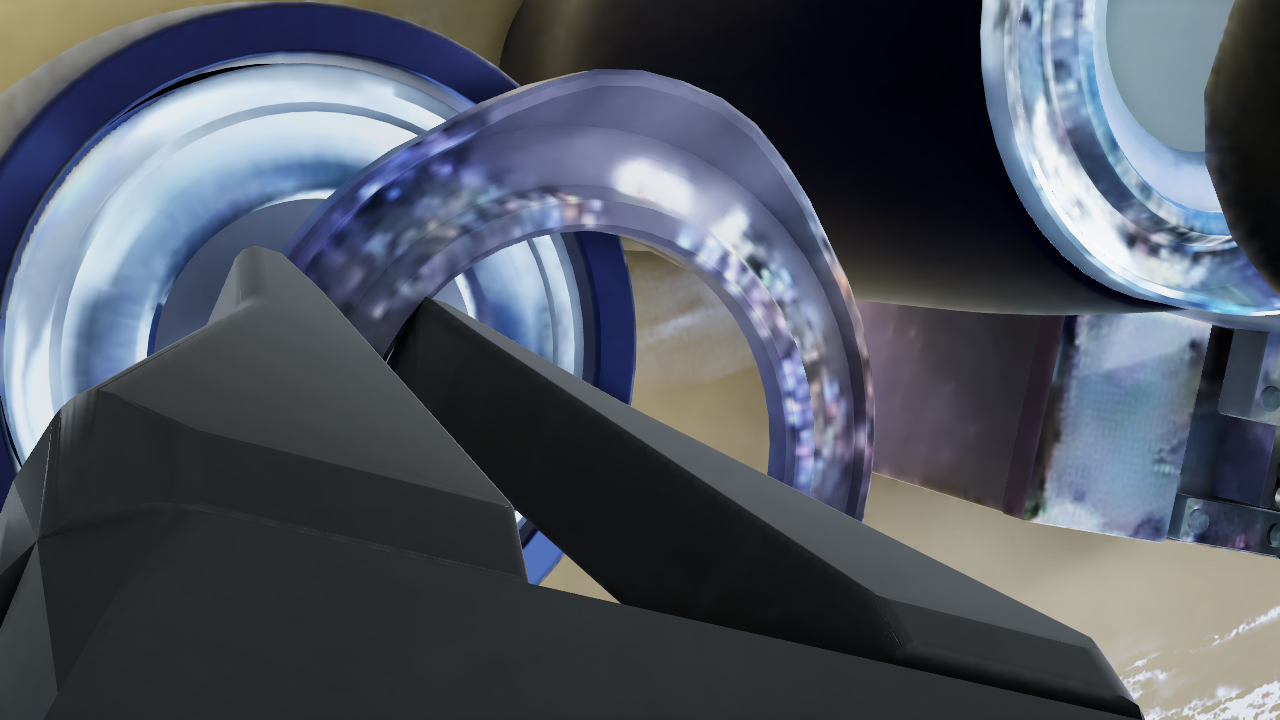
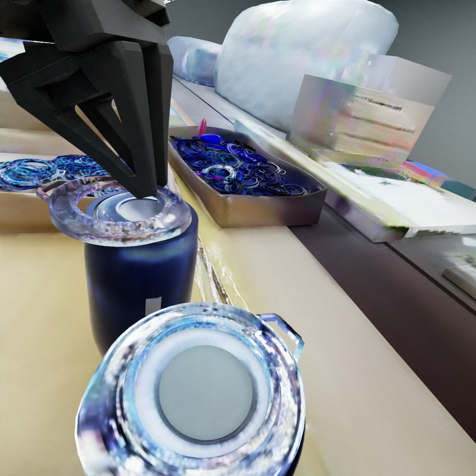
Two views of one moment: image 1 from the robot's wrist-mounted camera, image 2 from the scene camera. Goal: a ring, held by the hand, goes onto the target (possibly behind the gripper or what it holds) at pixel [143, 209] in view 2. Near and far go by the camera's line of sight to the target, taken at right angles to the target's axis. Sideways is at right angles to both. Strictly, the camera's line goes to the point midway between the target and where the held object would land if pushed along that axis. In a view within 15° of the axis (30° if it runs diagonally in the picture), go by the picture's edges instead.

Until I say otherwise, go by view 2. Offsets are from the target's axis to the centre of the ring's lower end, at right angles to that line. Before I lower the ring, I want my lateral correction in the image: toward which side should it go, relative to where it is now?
The right.
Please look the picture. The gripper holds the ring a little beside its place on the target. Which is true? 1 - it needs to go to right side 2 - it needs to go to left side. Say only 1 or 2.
1
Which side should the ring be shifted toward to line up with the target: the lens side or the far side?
the far side
